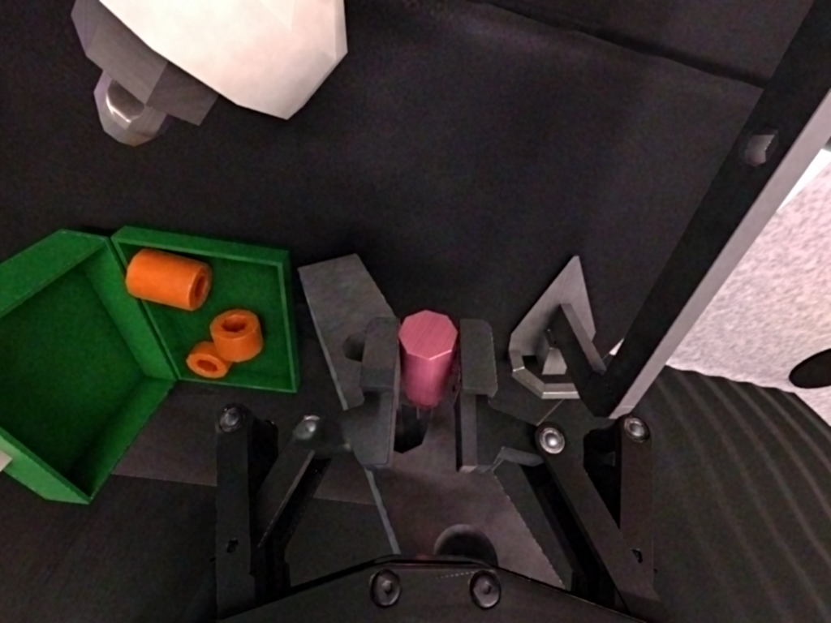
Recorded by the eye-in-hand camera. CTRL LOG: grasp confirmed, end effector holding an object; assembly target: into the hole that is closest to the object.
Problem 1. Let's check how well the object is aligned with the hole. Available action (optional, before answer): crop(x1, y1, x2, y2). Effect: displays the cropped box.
crop(350, 280, 560, 490)
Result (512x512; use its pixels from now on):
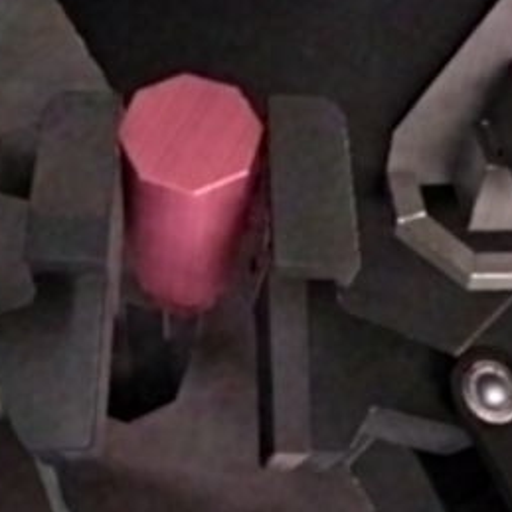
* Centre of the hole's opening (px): (126, 359)
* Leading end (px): (182, 344)
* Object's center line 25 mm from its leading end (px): (184, 271)
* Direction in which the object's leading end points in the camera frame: [0.01, 0.63, 0.78]

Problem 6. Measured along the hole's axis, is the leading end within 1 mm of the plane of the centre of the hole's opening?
Yes
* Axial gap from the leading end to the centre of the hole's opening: 0.7 mm
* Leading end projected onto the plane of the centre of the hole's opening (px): (182, 347)

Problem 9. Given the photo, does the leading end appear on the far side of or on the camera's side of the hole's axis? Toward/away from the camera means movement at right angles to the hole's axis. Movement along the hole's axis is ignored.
Far side

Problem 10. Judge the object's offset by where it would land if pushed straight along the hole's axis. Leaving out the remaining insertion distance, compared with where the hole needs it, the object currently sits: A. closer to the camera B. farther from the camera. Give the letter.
B

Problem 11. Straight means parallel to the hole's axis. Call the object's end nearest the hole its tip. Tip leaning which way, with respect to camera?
Away from the camera.

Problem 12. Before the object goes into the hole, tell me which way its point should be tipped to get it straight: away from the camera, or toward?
Toward

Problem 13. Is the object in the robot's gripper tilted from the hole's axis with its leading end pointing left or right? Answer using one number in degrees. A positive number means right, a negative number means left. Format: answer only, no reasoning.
0

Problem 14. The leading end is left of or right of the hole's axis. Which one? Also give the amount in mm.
8.7 mm right

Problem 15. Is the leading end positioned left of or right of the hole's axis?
Right
